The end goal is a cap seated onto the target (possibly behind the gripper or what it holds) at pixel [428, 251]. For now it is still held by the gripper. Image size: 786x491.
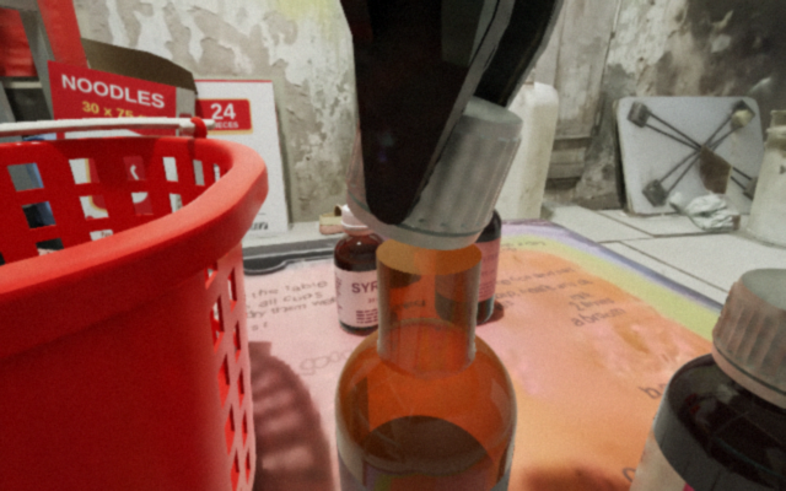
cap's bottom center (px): (413, 213)
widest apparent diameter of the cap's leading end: 139 px
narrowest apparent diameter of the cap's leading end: 57 px
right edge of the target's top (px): (482, 252)
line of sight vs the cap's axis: 66.0 degrees
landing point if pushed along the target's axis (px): (412, 248)

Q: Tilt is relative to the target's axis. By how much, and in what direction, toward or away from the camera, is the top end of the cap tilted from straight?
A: 7.1° toward the camera

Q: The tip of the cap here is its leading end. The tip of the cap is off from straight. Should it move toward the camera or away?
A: toward

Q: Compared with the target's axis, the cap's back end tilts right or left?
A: right

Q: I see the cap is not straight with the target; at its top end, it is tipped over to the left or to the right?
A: It is tipped to the right.

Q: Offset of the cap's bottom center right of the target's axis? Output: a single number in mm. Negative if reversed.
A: -3.6

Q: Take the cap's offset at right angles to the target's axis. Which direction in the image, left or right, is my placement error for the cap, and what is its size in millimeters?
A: Left, 3.6 mm

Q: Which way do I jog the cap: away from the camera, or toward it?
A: toward

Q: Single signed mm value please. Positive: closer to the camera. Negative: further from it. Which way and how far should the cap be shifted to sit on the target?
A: 1.7
